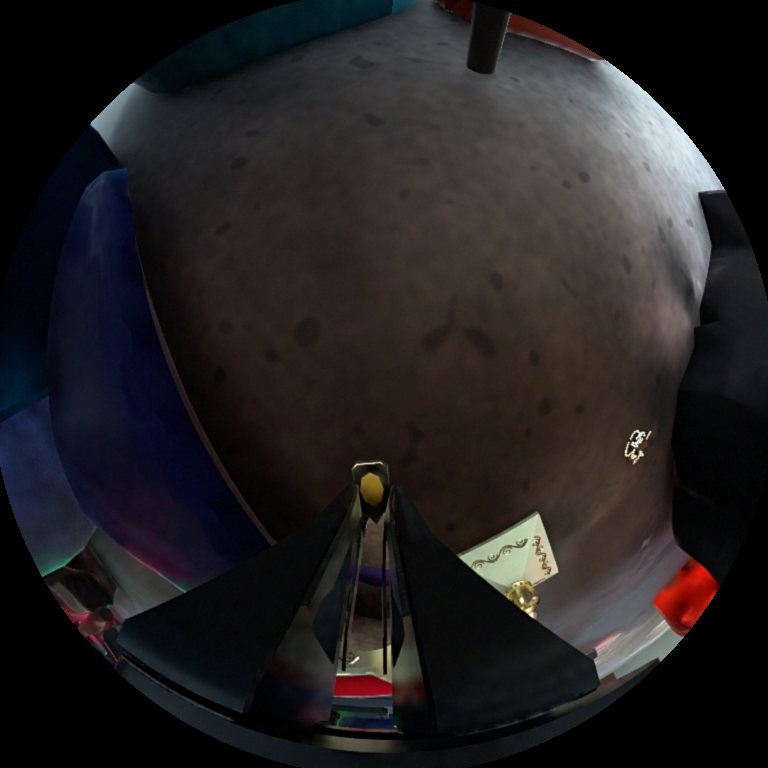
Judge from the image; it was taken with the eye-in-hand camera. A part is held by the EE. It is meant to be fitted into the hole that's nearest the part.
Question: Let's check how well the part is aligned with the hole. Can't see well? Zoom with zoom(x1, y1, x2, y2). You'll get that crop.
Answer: zoom(300, 430, 470, 600)
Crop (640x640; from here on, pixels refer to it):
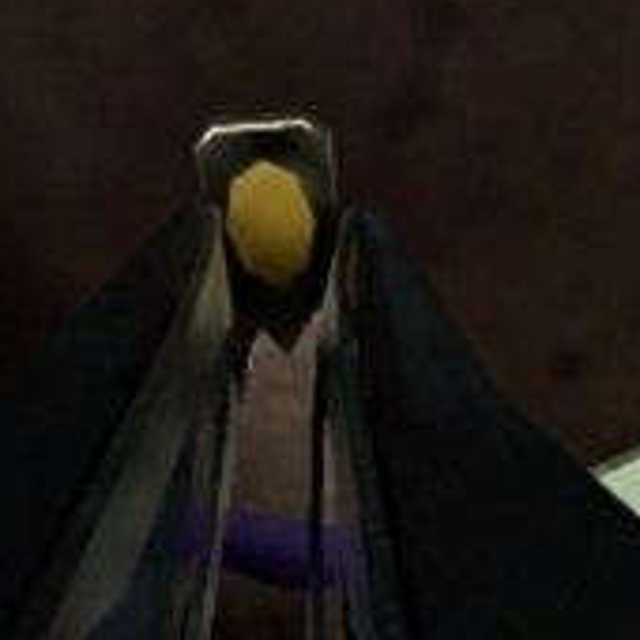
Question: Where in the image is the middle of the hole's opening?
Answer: (286, 552)
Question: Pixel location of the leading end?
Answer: (288, 351)
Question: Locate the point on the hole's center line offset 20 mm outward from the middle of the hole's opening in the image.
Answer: (324, 433)
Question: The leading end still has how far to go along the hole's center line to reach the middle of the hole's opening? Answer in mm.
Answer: 24 mm
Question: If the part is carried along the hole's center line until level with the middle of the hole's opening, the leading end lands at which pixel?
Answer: (249, 503)
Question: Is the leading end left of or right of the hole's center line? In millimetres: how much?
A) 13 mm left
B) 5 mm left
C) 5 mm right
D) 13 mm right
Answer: B
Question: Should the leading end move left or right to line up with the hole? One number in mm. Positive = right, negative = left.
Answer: +5
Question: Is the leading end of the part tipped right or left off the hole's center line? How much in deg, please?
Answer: right, 17°
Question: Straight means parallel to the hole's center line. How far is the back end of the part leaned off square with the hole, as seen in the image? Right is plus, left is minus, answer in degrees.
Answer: -17°
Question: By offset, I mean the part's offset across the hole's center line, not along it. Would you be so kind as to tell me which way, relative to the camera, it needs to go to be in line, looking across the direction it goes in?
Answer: Toward the camera
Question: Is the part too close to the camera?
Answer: No.
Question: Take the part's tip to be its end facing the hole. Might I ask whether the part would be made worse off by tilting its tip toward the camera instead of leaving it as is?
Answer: Yes
